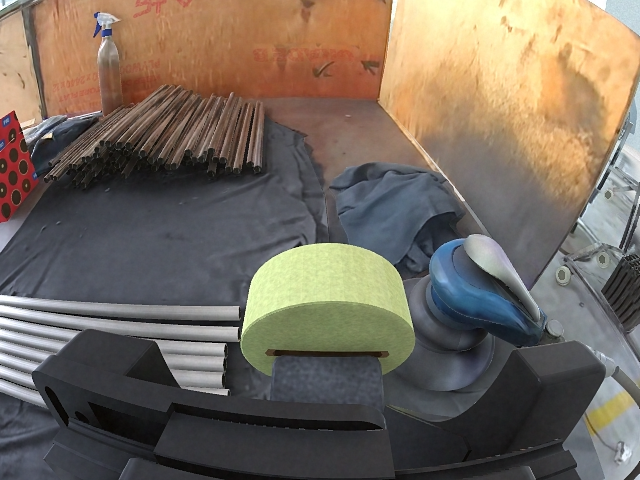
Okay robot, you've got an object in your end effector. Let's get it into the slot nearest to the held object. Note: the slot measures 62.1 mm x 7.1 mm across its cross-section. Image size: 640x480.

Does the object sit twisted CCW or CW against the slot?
It sits twisted 3° CCW.

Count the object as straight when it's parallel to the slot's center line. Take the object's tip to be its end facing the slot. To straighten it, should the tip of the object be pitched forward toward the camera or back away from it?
The tip should be pitched back away from the camera.

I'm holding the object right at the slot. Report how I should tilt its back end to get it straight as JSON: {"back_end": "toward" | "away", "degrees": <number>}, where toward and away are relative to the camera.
{"back_end": "toward", "degrees": 7}
